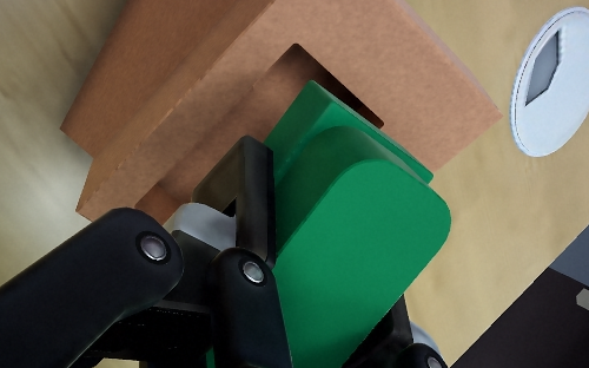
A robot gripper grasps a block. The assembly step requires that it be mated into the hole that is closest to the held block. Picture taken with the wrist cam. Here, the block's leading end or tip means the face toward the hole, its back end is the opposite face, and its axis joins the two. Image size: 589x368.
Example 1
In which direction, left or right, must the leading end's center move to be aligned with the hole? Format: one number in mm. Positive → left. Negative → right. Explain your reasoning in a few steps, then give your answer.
Leading end at x=282, y=216, hole at x=255, y=166
Gap along the axis ≈ 19.4 mm
Pushed straight in, it lands at x=277, y=174
Its miss has a component of 21.4 px right
Scale that way ≈ 3.68 px/mm
Offset = 21.4 / 3.68 = 5.8 mm
Answer: 5.8
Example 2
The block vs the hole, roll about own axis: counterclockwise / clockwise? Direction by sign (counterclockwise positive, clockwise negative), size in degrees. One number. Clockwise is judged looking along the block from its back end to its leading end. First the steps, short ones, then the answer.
Across its leading end, its midline runs from x=210, y=309 to x=359, y=114
Matched to the hole, that would run from x=201, y=304 to x=367, y=121
So it's rolled about 5° counterclockwise
Answer: 5
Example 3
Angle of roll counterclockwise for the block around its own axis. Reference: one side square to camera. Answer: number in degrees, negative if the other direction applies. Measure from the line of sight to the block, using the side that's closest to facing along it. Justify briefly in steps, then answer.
Across its leading end, its midline runs from x=210, y=309 to x=359, y=114
Square to the camera, that would run from x=167, y=270 to x=395, y=162
So it's rolled about 30° counterclockwise
Answer: 30
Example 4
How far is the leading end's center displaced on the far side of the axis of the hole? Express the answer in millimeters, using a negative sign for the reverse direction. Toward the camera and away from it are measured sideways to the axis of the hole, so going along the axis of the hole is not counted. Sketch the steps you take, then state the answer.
Leading end at x=282, y=216, hole at x=255, y=166
Gap along the axis ≈ 19.4 mm
Pushed straight in, it lands at x=277, y=174
Its miss has a component of 9.2 px to the far side
Scale that way ≈ 3.11 px/mm
Offset = 9.2 / 3.11 = 3.0 mm
Answer: 3.0
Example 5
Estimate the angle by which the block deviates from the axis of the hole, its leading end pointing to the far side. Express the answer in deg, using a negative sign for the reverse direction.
10
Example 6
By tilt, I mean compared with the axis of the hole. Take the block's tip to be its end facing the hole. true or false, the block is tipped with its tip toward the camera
false
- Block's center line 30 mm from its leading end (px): x=311, y=277
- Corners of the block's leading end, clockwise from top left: x=310, y=77, x=405, y=148, x=258, y=333, x=158, y=283
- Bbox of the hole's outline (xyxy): [132, 41, 385, 266]
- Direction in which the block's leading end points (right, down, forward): [-0.22, -0.41, 0.88]
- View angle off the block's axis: 28°
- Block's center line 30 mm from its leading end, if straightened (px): x=290, y=300
